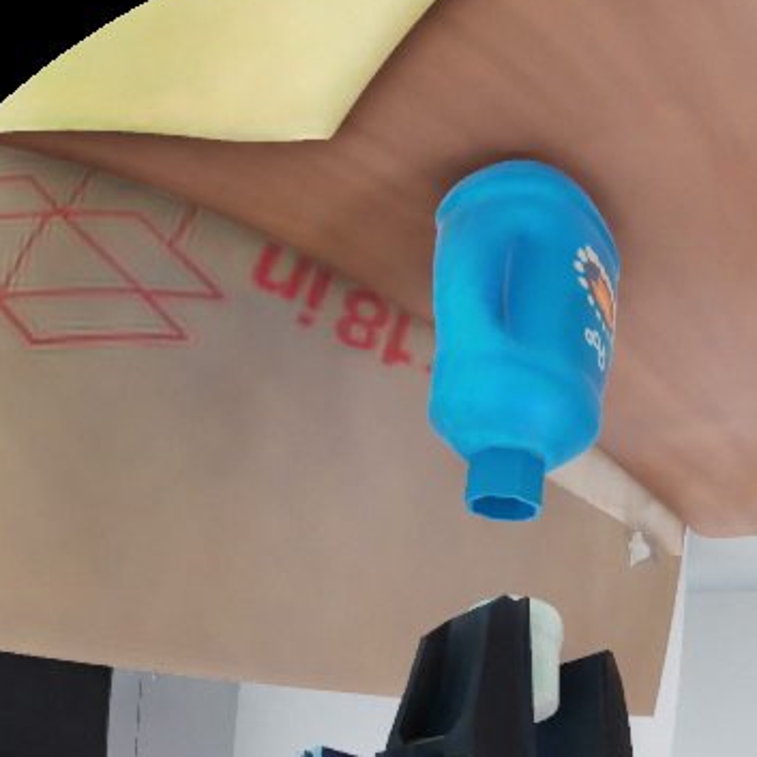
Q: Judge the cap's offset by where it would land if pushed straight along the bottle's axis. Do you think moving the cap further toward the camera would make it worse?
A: No

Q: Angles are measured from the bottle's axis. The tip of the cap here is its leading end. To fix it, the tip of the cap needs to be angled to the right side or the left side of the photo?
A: It needs to be angled to the right side.

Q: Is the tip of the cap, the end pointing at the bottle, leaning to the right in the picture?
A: No

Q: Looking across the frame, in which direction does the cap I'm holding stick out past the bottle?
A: To the right.

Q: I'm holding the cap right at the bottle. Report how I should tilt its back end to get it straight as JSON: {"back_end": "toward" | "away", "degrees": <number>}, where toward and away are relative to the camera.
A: {"back_end": "away", "degrees": 26}

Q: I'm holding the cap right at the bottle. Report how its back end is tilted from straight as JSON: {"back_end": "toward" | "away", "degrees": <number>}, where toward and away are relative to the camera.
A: {"back_end": "toward", "degrees": 26}

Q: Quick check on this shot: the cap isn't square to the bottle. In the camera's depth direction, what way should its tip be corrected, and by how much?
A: Toward the camera, 26°
